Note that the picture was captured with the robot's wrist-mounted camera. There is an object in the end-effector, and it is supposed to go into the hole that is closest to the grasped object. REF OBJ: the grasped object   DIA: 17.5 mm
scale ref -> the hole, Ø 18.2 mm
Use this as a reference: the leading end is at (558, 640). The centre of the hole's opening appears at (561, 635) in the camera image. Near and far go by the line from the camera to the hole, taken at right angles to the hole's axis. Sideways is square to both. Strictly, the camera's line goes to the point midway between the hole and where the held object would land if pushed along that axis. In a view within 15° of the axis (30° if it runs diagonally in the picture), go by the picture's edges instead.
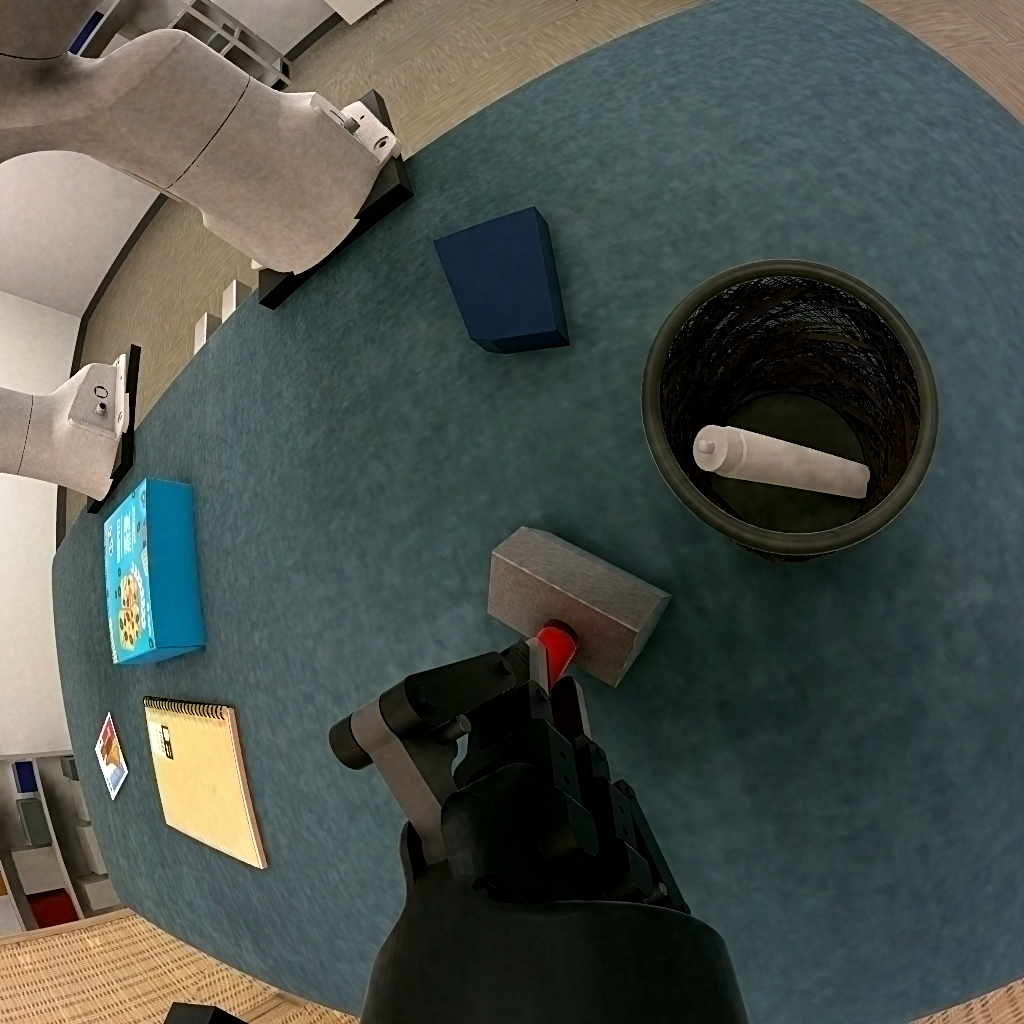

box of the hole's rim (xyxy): [543, 618, 579, 651]
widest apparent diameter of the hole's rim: 42 px
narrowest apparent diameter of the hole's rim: 25 px
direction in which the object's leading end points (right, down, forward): [0.49, -0.50, 0.71]
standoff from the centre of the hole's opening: 2.0 mm
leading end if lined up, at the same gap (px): (558, 638)
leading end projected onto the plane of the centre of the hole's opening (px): (560, 638)
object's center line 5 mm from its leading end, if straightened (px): (552, 648)
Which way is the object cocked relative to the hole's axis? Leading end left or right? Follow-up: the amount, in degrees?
left, 6 degrees
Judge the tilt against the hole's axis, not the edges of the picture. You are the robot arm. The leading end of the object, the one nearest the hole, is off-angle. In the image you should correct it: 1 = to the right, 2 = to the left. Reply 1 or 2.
1
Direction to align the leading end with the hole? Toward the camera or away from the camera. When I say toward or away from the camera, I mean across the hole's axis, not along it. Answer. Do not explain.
toward
